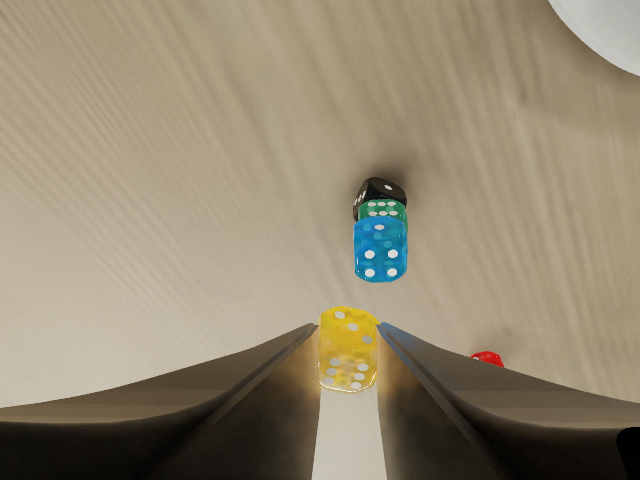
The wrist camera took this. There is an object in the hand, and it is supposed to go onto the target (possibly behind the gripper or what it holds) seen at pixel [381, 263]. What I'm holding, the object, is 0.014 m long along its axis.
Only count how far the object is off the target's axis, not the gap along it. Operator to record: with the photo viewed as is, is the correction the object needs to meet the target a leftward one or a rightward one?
Rightward
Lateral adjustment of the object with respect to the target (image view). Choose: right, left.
Right
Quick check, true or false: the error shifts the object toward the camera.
False
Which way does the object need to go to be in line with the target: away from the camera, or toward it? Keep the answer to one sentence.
It needs to go toward the camera.
